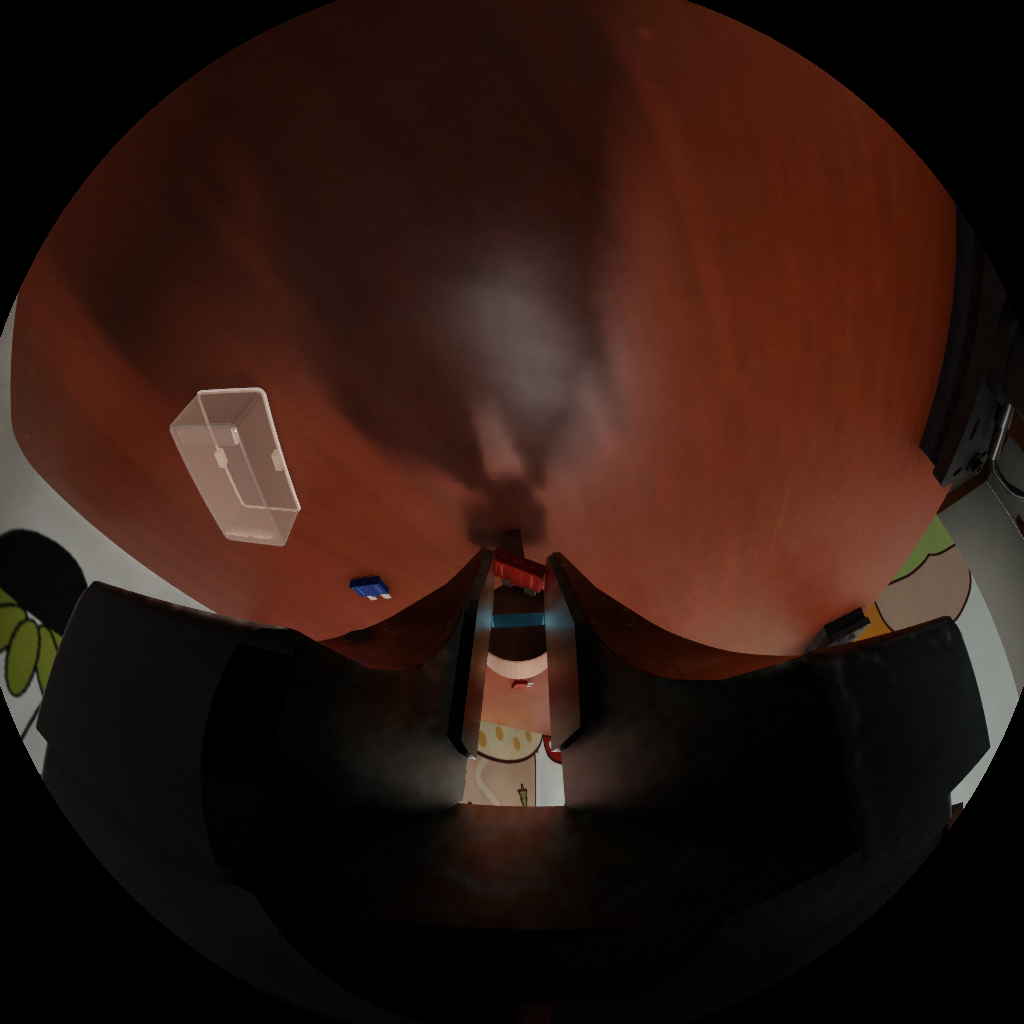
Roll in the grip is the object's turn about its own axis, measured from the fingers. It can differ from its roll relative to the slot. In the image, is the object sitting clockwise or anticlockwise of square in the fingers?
clockwise
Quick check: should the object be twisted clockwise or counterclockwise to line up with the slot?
counterclockwise
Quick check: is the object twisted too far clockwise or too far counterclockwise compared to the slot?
clockwise
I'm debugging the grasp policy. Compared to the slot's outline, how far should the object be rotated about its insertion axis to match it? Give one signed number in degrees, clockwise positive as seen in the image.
-28°
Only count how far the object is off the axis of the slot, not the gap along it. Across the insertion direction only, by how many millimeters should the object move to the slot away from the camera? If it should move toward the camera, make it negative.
-12.9 mm
